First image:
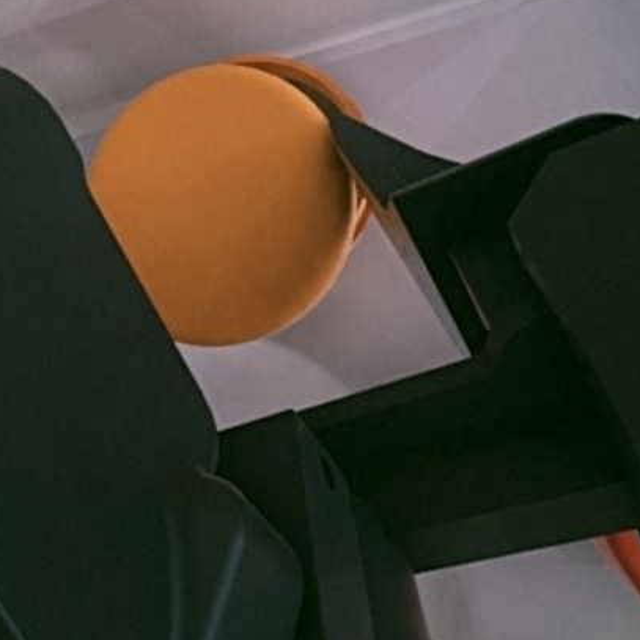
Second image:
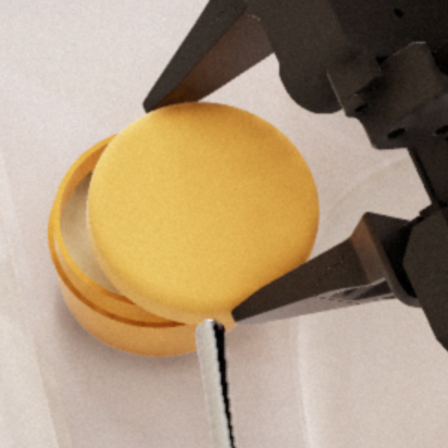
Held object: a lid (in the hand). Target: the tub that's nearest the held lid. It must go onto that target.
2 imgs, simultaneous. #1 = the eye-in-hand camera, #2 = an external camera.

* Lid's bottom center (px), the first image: [218, 205]
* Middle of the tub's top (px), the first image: [245, 162]
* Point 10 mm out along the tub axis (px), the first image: [237, 152]
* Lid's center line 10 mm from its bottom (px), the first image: [204, 200]
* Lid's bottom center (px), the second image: [201, 219]
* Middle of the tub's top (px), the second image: [158, 215]
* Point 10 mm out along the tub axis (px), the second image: [157, 199]
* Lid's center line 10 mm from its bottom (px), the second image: [204, 206]
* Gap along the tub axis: 7 mm
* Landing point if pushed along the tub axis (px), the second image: [201, 230]
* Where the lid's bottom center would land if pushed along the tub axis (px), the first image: [224, 210]

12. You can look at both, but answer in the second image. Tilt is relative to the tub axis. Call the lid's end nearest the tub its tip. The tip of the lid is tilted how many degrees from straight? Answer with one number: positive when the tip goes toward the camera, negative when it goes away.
-6°

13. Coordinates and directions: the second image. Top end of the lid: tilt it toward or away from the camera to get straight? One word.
away

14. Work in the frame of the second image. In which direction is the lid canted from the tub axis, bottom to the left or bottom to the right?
Left

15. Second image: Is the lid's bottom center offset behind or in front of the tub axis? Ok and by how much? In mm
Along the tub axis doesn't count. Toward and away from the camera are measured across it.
In front, 6 mm

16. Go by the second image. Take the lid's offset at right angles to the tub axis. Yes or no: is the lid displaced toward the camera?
Yes
